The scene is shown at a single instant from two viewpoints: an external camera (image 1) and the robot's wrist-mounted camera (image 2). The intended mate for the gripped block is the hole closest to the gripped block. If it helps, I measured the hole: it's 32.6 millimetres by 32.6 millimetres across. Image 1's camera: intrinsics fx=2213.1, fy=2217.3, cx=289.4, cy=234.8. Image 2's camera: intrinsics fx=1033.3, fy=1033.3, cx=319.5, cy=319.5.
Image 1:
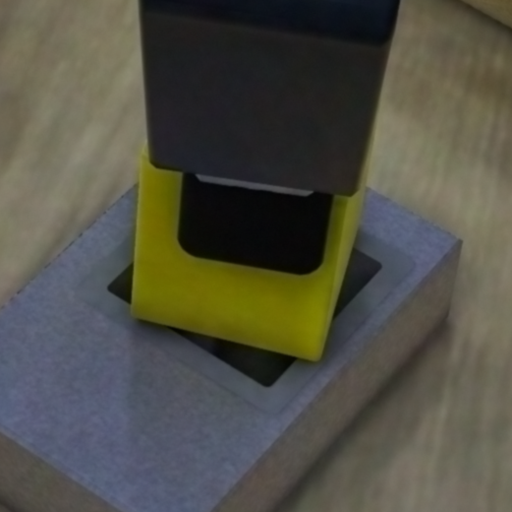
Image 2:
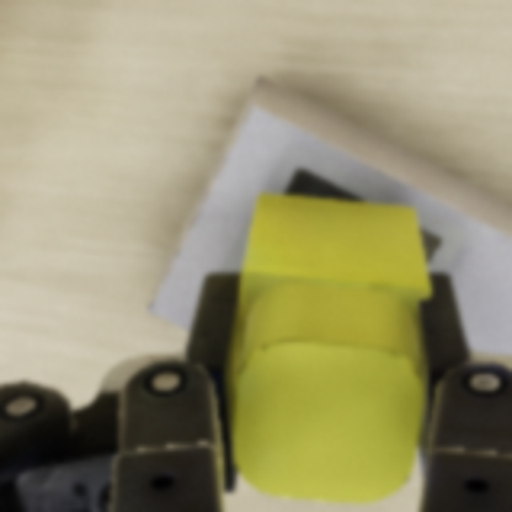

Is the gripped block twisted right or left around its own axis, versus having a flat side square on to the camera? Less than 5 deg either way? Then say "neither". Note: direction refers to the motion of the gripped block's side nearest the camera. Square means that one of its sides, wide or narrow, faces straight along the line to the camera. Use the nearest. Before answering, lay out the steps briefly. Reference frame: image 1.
Across its leading end, its midline runs from x=155, y=245 to x=340, y=290
Square to the camera, that would run from x=152, y=255 to x=342, y=279
So it's rolled about 8° left
Answer: Left
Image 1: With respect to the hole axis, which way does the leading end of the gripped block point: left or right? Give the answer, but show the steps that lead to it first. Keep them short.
Leading end at x=247, y=267
10 mm back along its center line: x=252, y=226
If it were straight, that would be at x=250, y=226
The difference has a component of 1.7 px right
At about 6.29 px/mm, that's 1.7 / 6.29 = 0.3 mm
Its rear end leans asin(0.3 / 10) = 2° that way, so its leading end points left
Answer: Left
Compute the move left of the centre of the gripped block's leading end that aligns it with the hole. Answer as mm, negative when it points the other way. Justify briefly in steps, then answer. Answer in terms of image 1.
Leading end at x=247, y=267, hole at x=246, y=276
Gap along the axis ≈ 1.5 mm
Pushed straight in, it lands at x=246, y=273
Its miss has a component of 0.6 px right
Scale that way ≈ 6.15 px/mm
Offset = 0.6 / 6.15 = 0.1 mm
Answer: 0.1
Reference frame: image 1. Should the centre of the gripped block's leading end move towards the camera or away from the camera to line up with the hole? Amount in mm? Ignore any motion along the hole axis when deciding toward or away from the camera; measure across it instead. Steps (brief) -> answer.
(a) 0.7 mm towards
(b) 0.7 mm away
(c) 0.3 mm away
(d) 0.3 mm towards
Image 1: leading end at x=247, y=267, hole at x=246, y=276
Image 2: leading end at x=329, y=272, hole at x=333, y=269
Let g be the gap along the axis, d the offset away from image 1's camera, and s the offset to the right in image 1
s ≈ 0.1 mm
In image 1 it looks 1.5 mm out along the axis: 0.65 g + 0.76 d = 1.5
In image 2 it looks -0.7 mm across the axis (right is positive): -1.0 d - 0.08 s = -0.7
Solving: g = 1.5 mm, d = 0.7 mm
Answer: a
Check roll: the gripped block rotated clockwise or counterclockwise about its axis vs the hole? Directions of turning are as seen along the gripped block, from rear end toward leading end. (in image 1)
Counterclockwise
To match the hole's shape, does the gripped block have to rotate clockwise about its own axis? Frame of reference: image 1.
Yes
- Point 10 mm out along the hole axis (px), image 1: x=249, y=236
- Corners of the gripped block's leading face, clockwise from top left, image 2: x=257, y=192, x=416, y=207, x=396, y=347, x=247, y=334
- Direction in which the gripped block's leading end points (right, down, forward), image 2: [0.01, -0.44, 0.90]
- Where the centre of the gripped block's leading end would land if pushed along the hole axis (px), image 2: x=329, y=269
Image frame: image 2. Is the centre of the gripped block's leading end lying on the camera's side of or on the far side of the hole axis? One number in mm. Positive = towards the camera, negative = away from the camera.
0.0
